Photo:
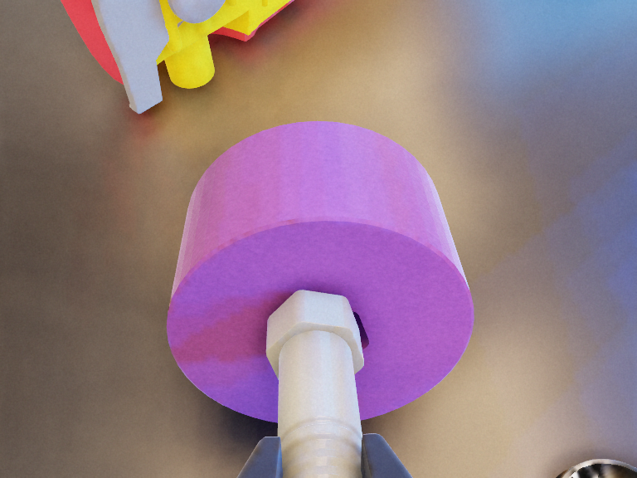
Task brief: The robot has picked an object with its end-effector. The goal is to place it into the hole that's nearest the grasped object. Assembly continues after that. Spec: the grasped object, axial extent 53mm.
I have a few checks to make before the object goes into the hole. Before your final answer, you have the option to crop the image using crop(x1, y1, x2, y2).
crop(160, 128, 510, 478)
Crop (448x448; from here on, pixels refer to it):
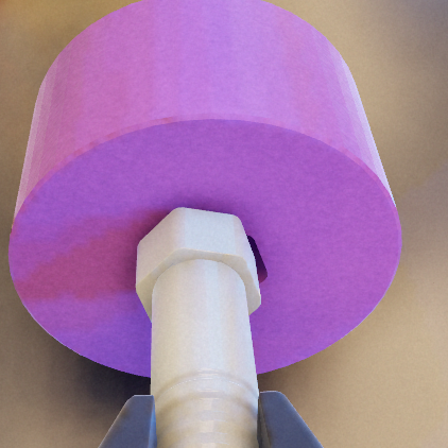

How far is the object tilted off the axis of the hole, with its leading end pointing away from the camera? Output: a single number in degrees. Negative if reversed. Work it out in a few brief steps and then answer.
If it were straight, the object would be seen about 48° from end-on
It's seen about 39° from end-on
Its back end leans 48 - 39 = 9° toward the camera, so its leading end points away from the camera
So: 9

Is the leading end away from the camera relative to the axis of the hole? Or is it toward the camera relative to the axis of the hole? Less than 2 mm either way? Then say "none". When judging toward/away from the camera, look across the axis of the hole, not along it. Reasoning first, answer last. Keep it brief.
Leading end at [196, 253], hole at [206, 270]
Gap along the axis ≈ 3.0 mm
Pushed straight in, it lands at [196, 240]
Its miss has a component of 29.8 px toward the camera
Scale that way ≈ 3.78 px/mm
Offset = 29.8 / 3.78 = 7.9 mm
So: toward

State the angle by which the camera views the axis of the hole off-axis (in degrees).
49°

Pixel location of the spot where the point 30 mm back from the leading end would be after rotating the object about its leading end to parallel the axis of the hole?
[204, 407]

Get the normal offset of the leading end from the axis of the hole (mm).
8.0 mm
